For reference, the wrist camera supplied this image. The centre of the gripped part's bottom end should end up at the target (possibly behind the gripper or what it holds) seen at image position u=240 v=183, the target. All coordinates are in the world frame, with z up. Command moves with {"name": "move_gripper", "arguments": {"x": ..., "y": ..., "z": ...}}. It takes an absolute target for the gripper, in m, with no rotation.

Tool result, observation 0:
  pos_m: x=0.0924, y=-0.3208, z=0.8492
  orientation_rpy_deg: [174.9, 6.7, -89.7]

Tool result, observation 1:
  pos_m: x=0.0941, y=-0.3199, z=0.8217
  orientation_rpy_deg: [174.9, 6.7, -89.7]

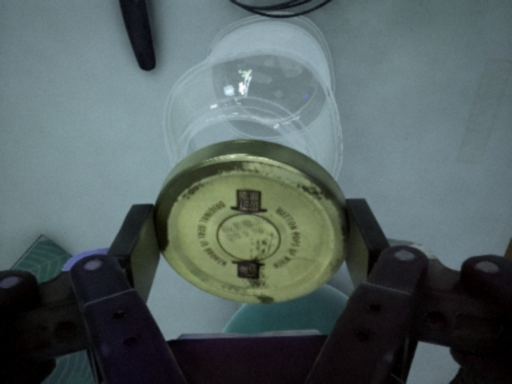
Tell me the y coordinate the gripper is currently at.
-0.3199
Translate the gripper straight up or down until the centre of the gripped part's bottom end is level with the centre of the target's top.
{"name": "move_gripper", "arguments": {"x": 0.0941, "y": -0.3199, "z": 0.7951}}
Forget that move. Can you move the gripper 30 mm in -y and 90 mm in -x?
{"name": "move_gripper", "arguments": {"x": 0.0041, "y": -0.3499, "z": 0.8217}}
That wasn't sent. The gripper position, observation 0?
x=0.0924, y=-0.3208, z=0.8492
